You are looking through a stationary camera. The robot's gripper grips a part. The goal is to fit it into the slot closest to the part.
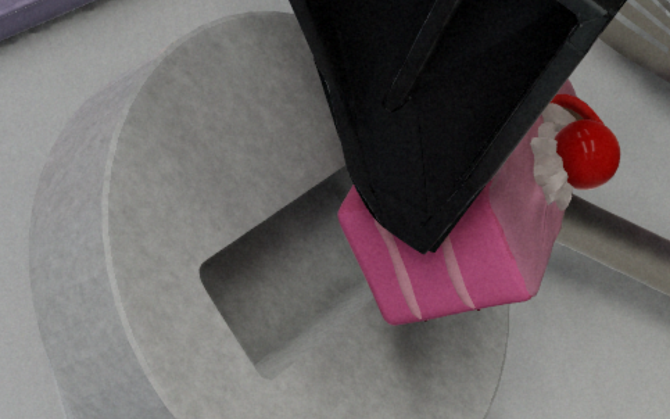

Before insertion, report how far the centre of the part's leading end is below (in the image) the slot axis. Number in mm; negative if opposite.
-7.3
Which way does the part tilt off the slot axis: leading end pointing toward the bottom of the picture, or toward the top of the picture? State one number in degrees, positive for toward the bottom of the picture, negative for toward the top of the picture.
-8
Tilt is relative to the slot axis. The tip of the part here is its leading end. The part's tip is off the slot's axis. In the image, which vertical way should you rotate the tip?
Down
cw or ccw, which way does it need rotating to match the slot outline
cw
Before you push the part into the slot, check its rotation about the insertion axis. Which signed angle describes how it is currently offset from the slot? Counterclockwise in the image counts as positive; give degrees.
+10°
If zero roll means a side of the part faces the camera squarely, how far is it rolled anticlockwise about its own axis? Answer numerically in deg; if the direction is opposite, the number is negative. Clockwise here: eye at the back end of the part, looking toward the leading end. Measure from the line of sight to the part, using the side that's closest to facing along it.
26
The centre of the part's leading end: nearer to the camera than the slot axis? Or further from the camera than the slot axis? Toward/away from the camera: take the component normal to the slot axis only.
nearer
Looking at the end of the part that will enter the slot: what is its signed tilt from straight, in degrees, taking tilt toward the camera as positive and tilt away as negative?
21°
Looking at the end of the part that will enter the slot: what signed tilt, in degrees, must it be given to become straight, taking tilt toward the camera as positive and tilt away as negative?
-21°
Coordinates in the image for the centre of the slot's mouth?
(326, 255)
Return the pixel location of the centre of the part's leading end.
(401, 189)
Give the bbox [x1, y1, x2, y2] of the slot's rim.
[192, 133, 441, 388]
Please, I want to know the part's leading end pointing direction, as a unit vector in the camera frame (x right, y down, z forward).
[-0.88, 0.18, 0.44]
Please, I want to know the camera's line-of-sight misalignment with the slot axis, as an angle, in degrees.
41
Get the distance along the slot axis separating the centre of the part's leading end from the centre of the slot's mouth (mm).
36.5
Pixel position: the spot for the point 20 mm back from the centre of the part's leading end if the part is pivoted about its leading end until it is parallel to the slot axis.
(464, 162)
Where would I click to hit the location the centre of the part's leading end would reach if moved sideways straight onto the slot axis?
(430, 214)
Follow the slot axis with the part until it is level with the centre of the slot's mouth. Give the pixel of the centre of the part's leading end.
(298, 232)
